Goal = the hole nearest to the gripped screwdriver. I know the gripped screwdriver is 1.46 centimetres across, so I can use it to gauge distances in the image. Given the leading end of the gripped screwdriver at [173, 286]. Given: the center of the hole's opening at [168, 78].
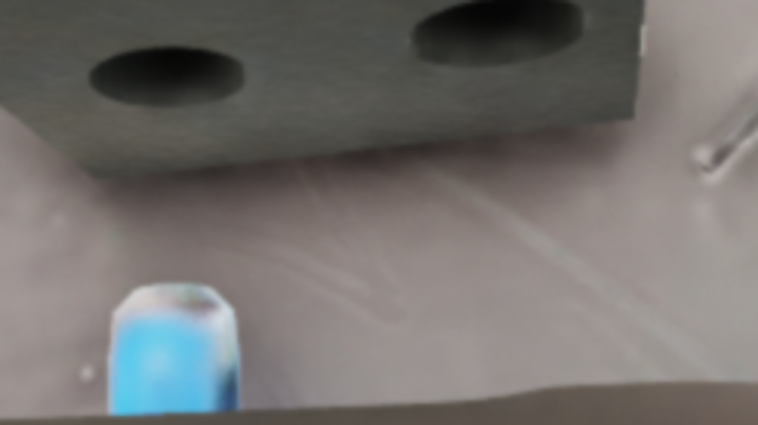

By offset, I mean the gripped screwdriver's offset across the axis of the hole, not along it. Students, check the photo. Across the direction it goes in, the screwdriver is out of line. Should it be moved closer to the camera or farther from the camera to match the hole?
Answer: Closer
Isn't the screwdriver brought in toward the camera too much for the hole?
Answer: No
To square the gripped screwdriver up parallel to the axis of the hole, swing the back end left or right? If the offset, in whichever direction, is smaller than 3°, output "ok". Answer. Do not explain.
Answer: ok
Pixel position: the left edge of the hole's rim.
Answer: [88, 80]
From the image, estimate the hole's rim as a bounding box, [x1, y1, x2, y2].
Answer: [88, 46, 249, 107]
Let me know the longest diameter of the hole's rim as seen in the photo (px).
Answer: 161
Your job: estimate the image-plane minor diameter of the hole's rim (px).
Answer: 60
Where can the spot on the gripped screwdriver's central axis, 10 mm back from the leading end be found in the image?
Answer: [174, 374]
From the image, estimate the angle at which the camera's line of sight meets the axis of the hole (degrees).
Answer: 69
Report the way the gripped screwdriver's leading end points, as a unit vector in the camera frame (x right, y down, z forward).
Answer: [0.00, -0.99, 0.16]
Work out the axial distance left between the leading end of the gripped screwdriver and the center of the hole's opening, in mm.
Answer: 23.9
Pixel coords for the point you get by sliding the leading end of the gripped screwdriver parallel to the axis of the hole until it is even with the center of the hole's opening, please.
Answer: [171, 85]
